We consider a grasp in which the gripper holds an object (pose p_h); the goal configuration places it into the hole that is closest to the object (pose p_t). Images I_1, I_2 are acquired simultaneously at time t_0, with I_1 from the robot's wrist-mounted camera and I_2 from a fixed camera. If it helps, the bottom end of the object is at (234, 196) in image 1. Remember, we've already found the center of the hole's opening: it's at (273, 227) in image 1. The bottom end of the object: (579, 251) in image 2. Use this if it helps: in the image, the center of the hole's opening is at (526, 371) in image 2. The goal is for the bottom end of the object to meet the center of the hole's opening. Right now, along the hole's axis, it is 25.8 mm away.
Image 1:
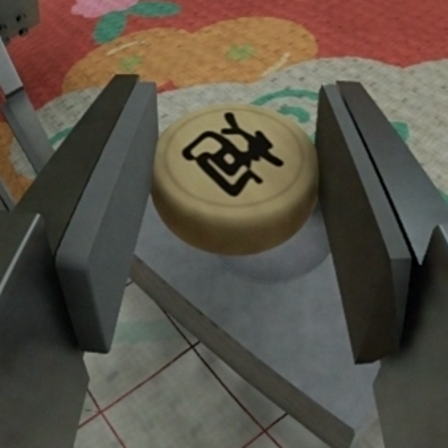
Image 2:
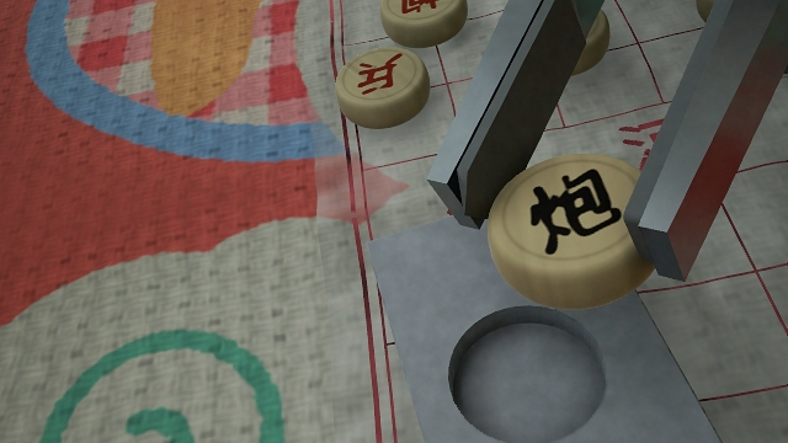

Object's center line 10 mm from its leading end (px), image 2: (570, 210)
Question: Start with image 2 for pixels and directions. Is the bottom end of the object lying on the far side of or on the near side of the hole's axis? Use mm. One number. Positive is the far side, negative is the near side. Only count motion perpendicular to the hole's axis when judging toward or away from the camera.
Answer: 8
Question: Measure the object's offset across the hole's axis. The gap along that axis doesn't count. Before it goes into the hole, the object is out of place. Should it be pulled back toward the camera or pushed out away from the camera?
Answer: Pulled back
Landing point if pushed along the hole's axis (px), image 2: (581, 332)
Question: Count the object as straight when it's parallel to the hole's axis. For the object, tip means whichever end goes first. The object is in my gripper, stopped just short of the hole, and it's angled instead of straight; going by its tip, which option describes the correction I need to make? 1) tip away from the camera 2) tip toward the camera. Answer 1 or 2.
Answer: 1
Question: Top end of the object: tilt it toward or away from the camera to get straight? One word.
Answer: toward
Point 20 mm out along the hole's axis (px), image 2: (519, 313)
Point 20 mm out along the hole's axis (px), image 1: (266, 167)
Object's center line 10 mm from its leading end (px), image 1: (234, 156)
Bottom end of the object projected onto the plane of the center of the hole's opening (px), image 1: (249, 273)
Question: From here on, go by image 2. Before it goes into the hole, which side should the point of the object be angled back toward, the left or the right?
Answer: It should be angled back toward the left.
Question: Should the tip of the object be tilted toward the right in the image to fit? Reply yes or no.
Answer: no
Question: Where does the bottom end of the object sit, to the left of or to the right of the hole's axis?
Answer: Right
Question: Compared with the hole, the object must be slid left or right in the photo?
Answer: Left
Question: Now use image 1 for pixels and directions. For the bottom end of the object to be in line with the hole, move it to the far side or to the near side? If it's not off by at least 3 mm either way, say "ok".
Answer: Far side
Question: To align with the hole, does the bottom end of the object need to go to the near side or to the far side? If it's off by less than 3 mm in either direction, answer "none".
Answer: Far side
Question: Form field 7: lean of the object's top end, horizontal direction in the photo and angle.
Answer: Right, 8°
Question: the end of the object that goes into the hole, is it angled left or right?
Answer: left
